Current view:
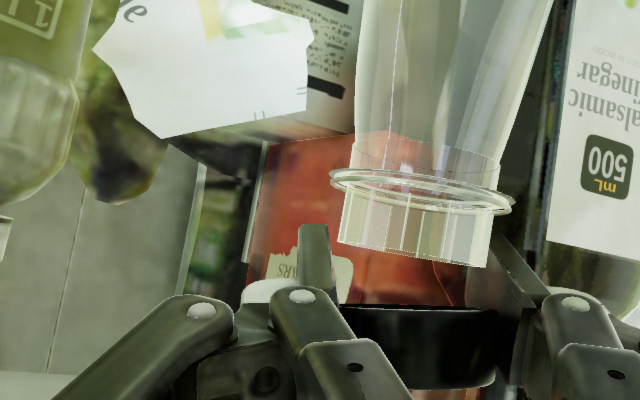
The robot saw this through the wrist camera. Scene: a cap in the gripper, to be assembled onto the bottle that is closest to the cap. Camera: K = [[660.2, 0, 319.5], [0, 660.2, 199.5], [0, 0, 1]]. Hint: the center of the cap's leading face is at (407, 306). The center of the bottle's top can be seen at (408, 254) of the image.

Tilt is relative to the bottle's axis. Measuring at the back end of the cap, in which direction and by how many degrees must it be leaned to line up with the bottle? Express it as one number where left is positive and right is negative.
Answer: +9°
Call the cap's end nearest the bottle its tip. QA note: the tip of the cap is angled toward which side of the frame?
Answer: Left
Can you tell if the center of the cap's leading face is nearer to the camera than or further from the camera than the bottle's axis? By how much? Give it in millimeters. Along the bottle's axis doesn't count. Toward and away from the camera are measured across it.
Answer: Can't tell exactly from this view: somewhere between 25.0 mm nearer and 6.0 mm further. I'd look again from closer, or from another side.
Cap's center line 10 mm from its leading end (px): (406, 350)
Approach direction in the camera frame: [0.18, -0.98, 0.09]
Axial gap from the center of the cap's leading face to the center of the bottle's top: 12.0 mm
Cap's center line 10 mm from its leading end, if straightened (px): (399, 349)
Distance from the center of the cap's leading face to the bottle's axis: 1.6 mm
